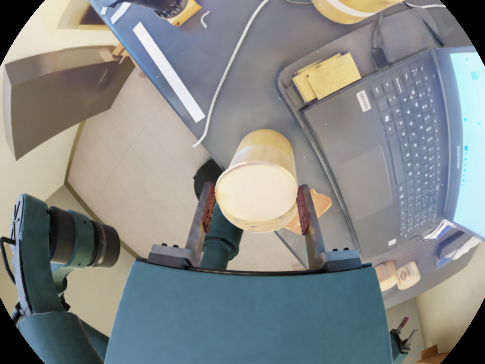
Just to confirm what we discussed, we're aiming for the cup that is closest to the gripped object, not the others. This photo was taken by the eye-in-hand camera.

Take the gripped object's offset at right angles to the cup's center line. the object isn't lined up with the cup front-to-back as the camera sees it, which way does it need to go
back, away from the camera

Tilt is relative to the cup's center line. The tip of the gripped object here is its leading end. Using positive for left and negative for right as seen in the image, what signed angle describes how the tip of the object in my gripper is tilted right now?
7°

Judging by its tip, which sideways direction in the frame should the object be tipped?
Right

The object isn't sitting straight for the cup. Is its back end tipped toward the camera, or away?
Away

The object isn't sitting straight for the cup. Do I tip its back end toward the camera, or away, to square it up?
Toward
